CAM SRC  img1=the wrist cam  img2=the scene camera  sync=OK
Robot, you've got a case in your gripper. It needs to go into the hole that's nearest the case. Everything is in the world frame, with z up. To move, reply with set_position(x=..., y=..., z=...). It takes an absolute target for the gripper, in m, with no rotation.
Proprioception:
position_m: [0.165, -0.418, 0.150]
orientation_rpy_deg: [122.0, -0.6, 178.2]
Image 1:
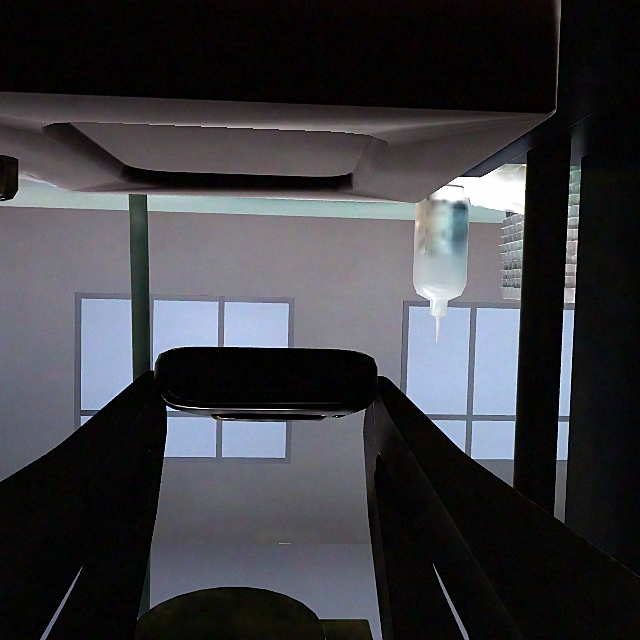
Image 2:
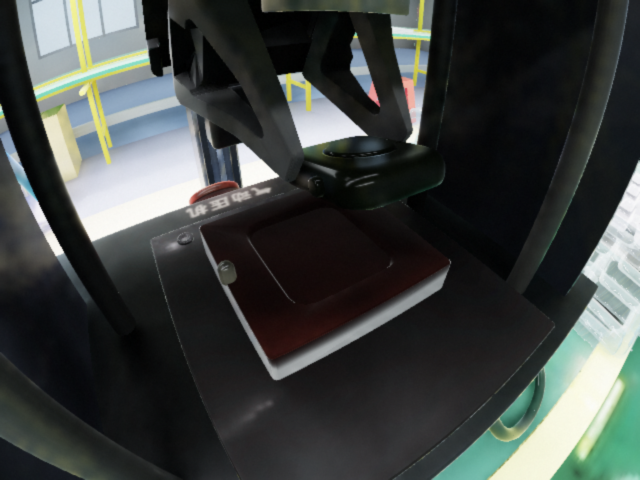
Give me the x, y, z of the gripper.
[0.165, -0.418, 0.150]
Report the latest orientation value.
[122.0, -0.6, 178.2]
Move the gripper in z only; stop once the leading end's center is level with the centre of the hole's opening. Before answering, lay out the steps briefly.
Now at [0.165, -0.418, 0.150]
Move by [0.000, 0.000, -0.035]
x: 0.165 + 0.000 = 0.165
y: -0.418 + 0.000 = -0.418
z: 0.150 - 0.035 = 0.115
=> set_position(x=0.165, y=-0.418, z=0.115)
